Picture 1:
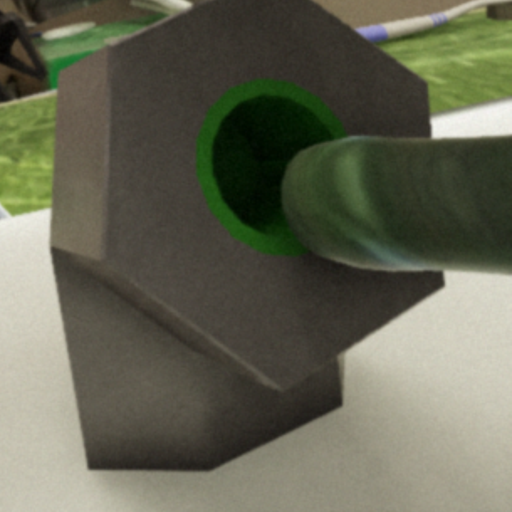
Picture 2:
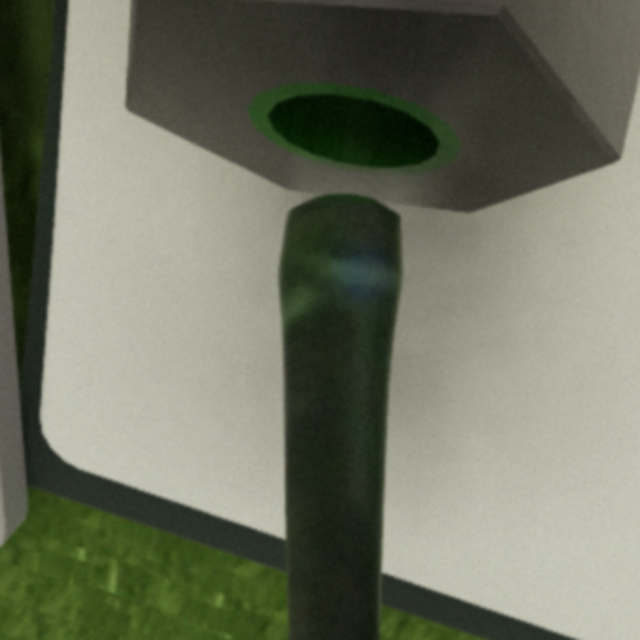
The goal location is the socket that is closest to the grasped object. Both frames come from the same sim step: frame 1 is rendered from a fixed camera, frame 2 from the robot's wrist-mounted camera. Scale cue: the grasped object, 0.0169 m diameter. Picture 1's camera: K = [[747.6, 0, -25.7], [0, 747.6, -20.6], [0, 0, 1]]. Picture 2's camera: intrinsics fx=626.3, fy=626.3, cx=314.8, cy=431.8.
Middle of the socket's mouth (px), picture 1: (277, 164)
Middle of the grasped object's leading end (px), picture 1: (315, 201)
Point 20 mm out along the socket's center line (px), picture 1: (362, 160)
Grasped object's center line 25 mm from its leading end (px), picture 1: (476, 203)
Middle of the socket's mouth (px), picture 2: (353, 135)
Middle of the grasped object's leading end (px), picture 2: (342, 201)
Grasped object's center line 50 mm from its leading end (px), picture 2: (333, 558)
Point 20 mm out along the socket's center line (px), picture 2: (324, 294)
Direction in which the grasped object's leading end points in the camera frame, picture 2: [0.02, -0.99, -0.13]
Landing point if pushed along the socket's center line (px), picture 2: (351, 150)
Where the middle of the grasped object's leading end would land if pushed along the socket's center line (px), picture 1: (289, 200)
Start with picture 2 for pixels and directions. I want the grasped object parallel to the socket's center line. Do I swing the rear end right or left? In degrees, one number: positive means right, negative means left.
-9
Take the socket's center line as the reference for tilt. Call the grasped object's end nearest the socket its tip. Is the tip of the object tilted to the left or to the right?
The tip is tilted to the left.
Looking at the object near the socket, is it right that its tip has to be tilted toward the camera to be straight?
No
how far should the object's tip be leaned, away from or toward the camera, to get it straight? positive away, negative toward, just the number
+2°
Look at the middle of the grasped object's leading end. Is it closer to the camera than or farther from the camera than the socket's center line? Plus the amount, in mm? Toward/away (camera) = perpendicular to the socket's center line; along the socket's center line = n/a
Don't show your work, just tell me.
Farther, 5 mm
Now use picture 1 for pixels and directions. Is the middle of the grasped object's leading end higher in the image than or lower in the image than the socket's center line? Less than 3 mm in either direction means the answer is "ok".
Lower
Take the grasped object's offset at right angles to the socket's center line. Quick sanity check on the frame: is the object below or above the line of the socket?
Below
